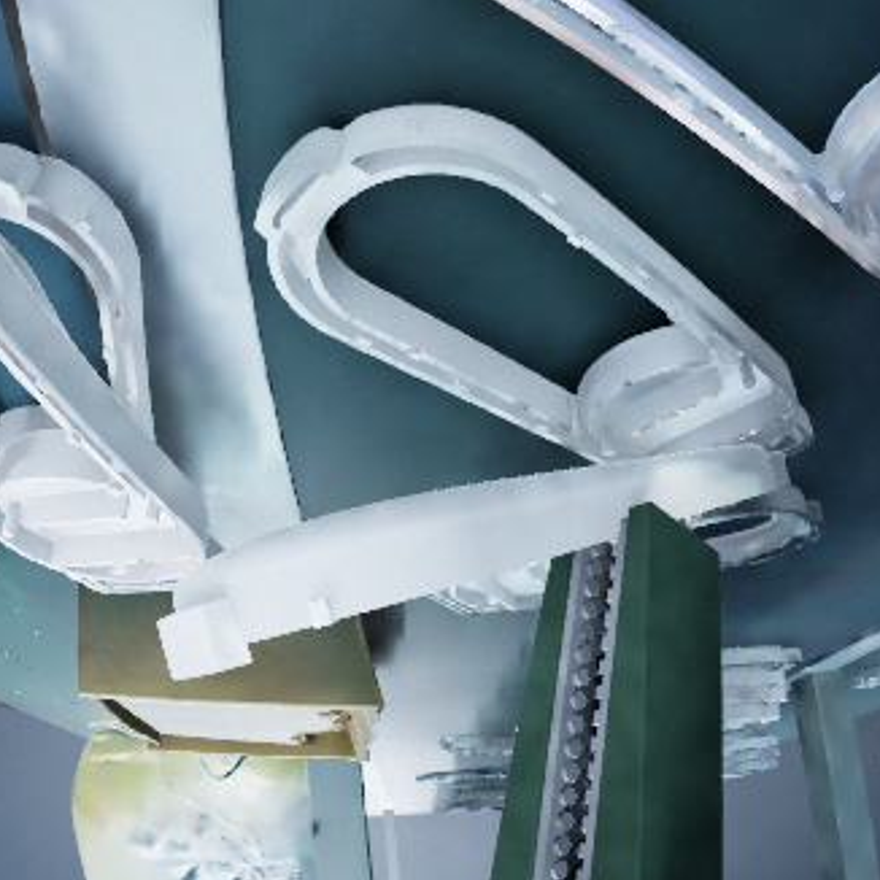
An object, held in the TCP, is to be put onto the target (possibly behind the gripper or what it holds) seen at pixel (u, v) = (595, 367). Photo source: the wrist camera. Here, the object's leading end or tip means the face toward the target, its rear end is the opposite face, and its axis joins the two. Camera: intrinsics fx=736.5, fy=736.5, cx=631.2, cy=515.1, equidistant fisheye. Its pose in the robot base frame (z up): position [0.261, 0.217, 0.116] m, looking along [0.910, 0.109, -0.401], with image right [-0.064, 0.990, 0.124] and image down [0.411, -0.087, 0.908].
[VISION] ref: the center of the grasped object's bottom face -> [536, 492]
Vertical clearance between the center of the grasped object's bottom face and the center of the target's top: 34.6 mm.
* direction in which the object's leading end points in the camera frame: [-0.27, -0.96, 0.01]
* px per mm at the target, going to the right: 4.1
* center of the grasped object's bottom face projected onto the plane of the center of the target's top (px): [527, 364]

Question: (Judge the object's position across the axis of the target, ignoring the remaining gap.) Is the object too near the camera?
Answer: Yes

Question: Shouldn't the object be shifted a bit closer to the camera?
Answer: No

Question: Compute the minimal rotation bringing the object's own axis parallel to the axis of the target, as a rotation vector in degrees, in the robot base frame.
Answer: [11, -22, 0]

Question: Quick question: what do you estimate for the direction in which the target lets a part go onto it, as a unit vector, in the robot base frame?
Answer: [0.00, 0.00, -1.00]

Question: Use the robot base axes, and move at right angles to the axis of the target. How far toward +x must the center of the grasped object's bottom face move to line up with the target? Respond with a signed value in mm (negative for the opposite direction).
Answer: +3.3

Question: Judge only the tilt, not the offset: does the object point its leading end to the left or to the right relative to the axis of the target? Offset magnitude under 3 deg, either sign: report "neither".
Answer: left

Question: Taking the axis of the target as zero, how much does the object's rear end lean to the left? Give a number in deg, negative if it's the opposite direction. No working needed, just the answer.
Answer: -10

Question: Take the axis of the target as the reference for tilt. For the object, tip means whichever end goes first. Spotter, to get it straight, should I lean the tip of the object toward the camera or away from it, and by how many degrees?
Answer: Away from the camera, 23°

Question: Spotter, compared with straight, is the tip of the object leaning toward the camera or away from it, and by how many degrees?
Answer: Toward the camera, 23°
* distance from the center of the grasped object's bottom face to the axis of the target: 16.9 mm
